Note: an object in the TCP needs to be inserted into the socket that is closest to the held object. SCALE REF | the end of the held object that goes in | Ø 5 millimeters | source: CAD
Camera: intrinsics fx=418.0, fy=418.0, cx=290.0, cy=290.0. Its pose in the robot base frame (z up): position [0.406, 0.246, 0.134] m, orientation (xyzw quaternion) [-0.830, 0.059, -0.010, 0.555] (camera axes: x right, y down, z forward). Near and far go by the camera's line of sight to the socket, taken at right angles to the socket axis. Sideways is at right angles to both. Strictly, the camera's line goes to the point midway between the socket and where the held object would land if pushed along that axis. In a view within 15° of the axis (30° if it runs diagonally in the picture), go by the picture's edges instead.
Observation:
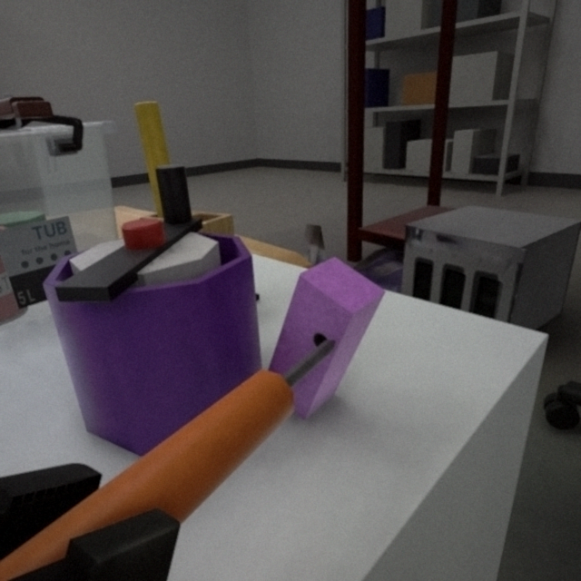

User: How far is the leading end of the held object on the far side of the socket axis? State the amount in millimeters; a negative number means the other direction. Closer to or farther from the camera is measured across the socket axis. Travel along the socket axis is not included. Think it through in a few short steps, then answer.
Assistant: Leading end at [333, 341], socket at [320, 341]
Gap along the axis ≈ 1.6 mm
Pushed straight in, it lands at [336, 339]
Its miss has a component of 13.6 px nearer to the camera
Scale that way ≈ 1.73 px/mm
Offset = 13.6 / 1.73 = 7.9 mm
=> -7.9
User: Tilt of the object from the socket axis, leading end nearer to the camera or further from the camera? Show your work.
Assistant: If it were straight, the object would be seen about 44° from end-on
It's seen about 33° from end-on
Its back end leans 44 - 33 = 11° nearer to the camera, so its leading end points further from the camera
=> Further
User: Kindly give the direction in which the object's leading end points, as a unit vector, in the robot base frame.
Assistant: [0.59, 0.80, -0.10]
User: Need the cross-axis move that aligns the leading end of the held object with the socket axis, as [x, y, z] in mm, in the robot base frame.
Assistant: [-5.3, 5.5, -3.4]
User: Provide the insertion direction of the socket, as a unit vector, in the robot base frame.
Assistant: [0.72, 0.69, 0.00]
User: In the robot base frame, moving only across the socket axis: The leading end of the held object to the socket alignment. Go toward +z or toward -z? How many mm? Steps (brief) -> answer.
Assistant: Move toward the bottom of the picture ≈ -2.9 mm, along [0.48, -0.50, -0.71]
Move further from the camera ≈ 7.9 mm, along [-0.50, 0.52, -0.70]
z: -2.9 × -0.71 + 7.9 × -0.7 = -3.5 mm
=> 3.5 mm -z
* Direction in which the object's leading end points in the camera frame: [0.50, -0.26, 0.82]
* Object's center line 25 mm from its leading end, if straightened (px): [294, 370]
